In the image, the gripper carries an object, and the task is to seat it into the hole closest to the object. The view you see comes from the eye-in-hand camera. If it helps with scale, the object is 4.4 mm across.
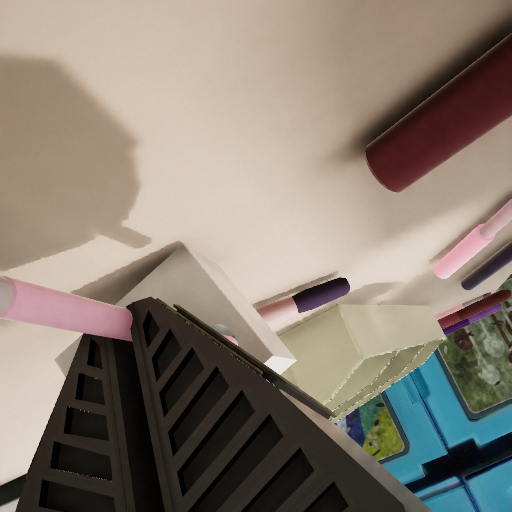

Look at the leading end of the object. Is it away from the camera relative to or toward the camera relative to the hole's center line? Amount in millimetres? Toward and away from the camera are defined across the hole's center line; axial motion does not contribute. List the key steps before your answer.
Leading end at (229, 347), hole at (217, 343)
Gap along the axis ≈ 5.9 mm
Pushed straight in, it lands at (237, 348)
Its miss has a component of 21.0 px toward the camera
Scale that way ≈ 4.37 px/mm
Offset = 21.0 / 4.37 = 4.8 mm
Answer: 4.8 mm toward

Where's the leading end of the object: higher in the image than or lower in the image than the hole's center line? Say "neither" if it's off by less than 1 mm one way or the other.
neither

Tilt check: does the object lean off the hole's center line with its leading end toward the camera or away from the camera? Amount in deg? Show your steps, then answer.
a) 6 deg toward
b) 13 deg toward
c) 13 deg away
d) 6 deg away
Leading end at (229, 347)
50 mm back along its center line: (74, 313)
If it were straight, that would be at (108, 324)
The difference has a component of 36.9 px away from the camera
At about 7.21 px/mm, that's 36.9 / 7.21 = 5.1 mm
Its rear end leans asin(5.1 / 50) = 6° that way, so its leading end points toward the camera
Answer: a

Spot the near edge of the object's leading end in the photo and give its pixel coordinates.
(239, 349)

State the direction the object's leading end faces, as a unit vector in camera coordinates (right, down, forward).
[0.34, 0.24, 0.91]
